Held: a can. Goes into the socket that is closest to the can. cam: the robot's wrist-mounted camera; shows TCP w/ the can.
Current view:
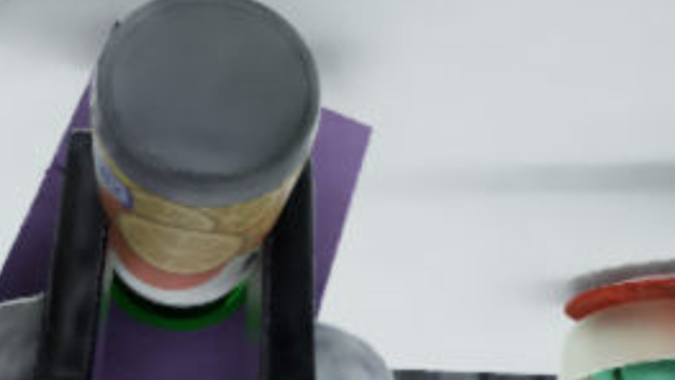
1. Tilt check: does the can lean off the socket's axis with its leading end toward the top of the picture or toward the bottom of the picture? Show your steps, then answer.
Leading end at x=181, y=230
50 mm back along its center line: x=209, y=83
If it were straight, that would be at x=255, y=125
The difference has a component of 40.6 px toward the top of the picture
At about 7.99 px/mm, that's 40.6 / 7.99 = 5.1 mm
Its tail end leans asin(5.1 / 50) = 6° that way, so its leading end points toward the bottom of the picture
Answer: Down

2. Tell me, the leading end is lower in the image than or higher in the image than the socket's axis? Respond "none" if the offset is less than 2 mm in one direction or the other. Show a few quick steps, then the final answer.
Leading end at x=181, y=230, socket at x=179, y=238
Gap along the axis ≈ 6.4 mm
Pushed straight in, it lands at x=175, y=239
Its miss has a component of 0.3 px toward the bottom of the picture
Scale that way ≈ 5.45 px/mm
Offset = 0.3 / 5.45 = 0.1 mm
Answer: none

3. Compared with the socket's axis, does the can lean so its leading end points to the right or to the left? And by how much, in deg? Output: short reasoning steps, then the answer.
Leading end at x=181, y=230
50 mm back along its center line: x=209, y=83
If it were straight, that would be at x=255, y=125
The difference has a component of 44.3 px to the left
At about 8.47 px/mm, that's 44.3 / 8.47 = 5.2 mm
Its tail end leans asin(5.2 / 50) = 6° that way, so its leading end points to the right
Answer: 6° right

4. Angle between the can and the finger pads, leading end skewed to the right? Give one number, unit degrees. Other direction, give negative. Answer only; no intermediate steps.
0

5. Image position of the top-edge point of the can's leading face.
x=181, y=159

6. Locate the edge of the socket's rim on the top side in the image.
x=180, y=163

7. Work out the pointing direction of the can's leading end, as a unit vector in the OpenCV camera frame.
[-0.08, 0.44, 0.90]

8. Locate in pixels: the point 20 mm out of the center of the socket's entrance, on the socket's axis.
x=201, y=209

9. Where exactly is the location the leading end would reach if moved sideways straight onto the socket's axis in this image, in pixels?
x=185, y=230

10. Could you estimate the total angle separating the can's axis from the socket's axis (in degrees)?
8
